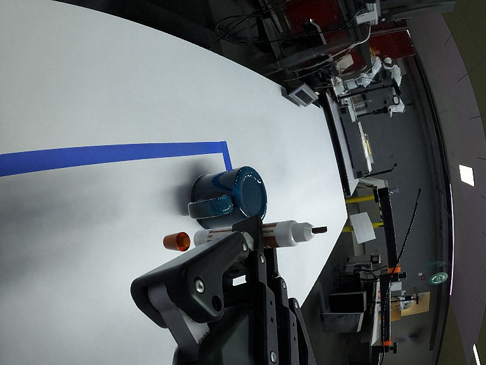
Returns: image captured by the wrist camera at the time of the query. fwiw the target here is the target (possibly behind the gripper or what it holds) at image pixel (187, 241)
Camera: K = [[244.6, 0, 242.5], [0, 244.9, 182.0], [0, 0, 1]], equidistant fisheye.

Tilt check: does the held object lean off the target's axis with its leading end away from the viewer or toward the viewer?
away

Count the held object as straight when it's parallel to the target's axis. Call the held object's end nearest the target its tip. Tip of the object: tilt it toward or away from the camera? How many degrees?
Toward, 5°

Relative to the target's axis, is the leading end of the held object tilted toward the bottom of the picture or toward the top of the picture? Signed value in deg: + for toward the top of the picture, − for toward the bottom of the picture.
0

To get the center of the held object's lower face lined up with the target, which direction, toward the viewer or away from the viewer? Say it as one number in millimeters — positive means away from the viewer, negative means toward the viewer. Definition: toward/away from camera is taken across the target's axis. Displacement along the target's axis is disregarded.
0.4
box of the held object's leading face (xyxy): [193, 230, 208, 250]
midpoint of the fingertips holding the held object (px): [254, 231]
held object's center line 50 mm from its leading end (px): [245, 237]
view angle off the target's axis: 43°
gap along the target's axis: 18.7 mm
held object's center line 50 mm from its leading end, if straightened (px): [249, 236]
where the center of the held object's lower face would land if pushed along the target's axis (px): [186, 240]
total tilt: 5°
